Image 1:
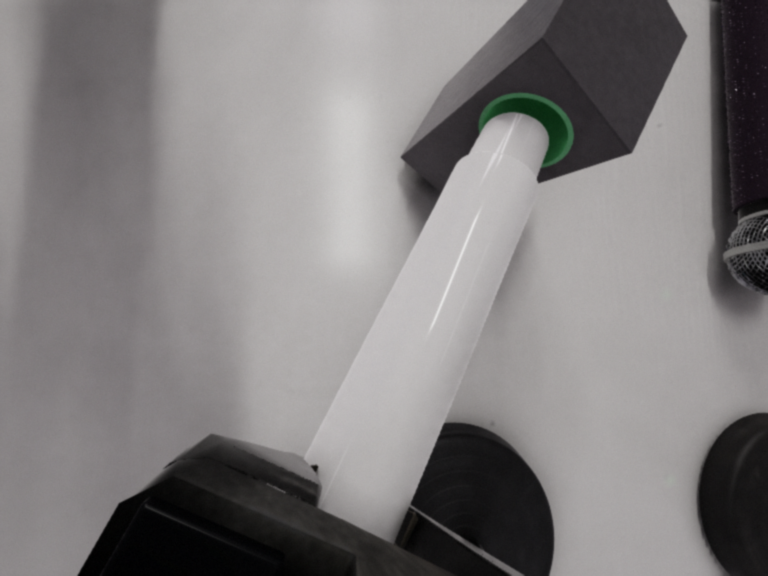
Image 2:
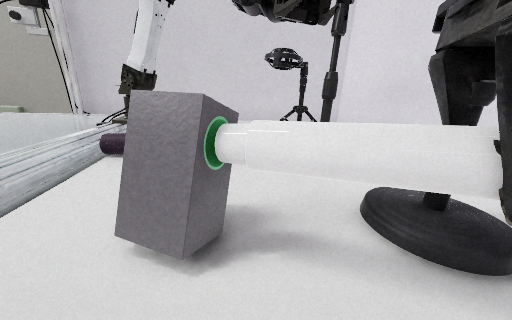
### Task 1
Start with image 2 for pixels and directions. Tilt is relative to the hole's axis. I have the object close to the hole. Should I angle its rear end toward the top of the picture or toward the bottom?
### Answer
Bottom
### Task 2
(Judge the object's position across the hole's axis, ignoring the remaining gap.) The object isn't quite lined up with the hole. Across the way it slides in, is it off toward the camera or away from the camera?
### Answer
toward
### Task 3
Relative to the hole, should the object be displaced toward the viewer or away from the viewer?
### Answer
Away from the viewer
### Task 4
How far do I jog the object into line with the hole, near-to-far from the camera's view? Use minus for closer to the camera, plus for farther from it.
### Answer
+2.5 mm
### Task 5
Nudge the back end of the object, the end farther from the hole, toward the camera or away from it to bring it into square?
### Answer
Toward the camera
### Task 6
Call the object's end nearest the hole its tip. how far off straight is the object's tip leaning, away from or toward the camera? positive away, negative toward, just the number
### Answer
-2°
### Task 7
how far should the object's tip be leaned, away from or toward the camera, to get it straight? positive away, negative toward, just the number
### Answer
+2°
